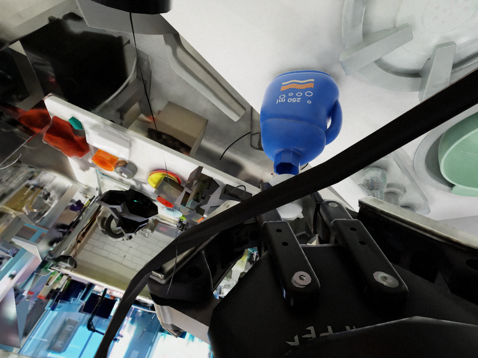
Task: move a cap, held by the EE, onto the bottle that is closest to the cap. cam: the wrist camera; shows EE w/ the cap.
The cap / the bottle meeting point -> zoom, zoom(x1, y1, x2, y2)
zoom(220, 140, 320, 240)
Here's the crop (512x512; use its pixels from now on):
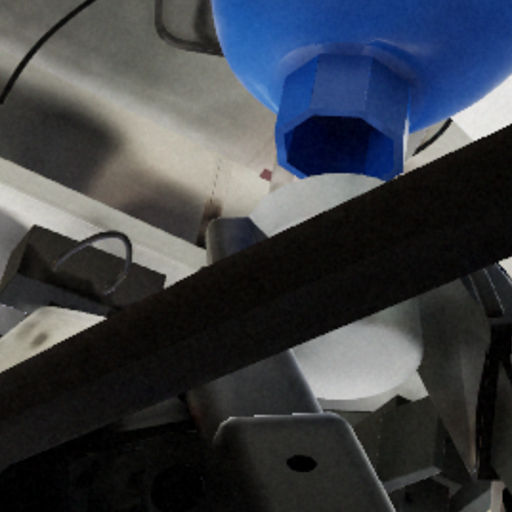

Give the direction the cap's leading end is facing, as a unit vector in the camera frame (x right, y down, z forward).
[0.00, -0.76, 0.65]

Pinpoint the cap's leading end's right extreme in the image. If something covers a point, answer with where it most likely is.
(418, 226)

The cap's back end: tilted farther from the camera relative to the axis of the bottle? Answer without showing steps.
No

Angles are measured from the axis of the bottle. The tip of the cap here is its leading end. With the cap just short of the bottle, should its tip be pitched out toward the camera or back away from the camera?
Out toward the camera

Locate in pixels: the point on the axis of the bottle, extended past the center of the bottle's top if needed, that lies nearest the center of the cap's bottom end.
(329, 211)

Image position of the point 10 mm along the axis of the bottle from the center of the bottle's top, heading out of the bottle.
(330, 204)

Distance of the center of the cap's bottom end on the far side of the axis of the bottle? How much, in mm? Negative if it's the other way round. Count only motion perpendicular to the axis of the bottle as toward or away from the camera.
+4.1

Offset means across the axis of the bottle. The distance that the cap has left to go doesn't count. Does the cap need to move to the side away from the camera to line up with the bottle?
No

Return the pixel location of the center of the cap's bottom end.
(330, 228)

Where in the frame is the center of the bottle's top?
(338, 152)

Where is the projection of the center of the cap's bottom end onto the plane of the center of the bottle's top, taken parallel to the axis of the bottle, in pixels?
(339, 169)

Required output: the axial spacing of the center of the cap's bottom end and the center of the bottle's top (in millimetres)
11.2

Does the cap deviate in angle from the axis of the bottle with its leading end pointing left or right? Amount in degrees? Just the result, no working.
14° left

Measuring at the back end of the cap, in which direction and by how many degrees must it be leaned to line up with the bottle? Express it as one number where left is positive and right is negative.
+14°

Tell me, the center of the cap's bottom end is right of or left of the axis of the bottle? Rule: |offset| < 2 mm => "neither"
neither
